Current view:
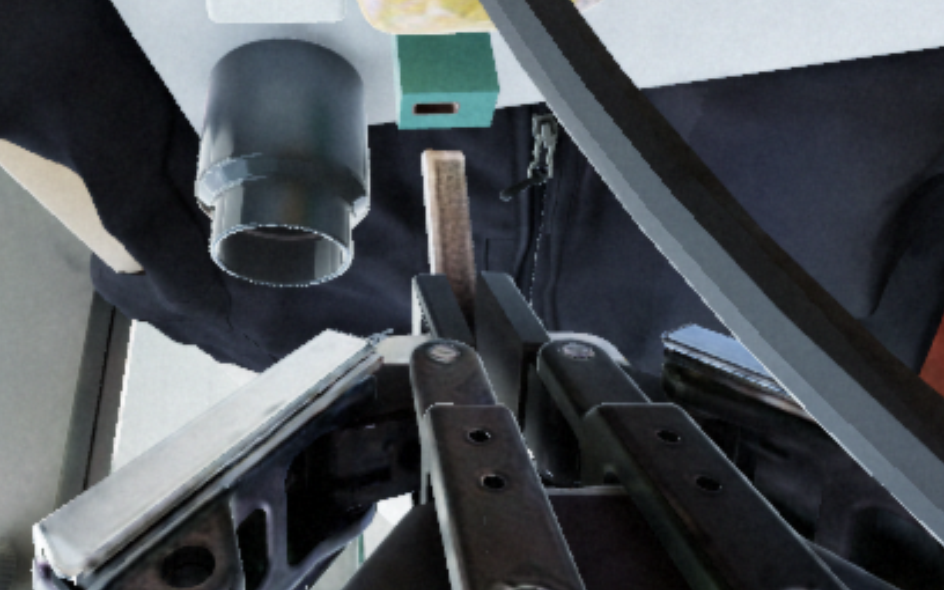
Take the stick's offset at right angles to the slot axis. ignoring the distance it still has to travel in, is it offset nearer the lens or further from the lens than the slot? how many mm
nearer the lens, 1.9 mm
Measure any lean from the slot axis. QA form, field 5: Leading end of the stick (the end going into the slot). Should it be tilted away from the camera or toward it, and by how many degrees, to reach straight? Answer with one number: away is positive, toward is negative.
9°
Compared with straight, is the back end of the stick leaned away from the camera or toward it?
Away from the camera
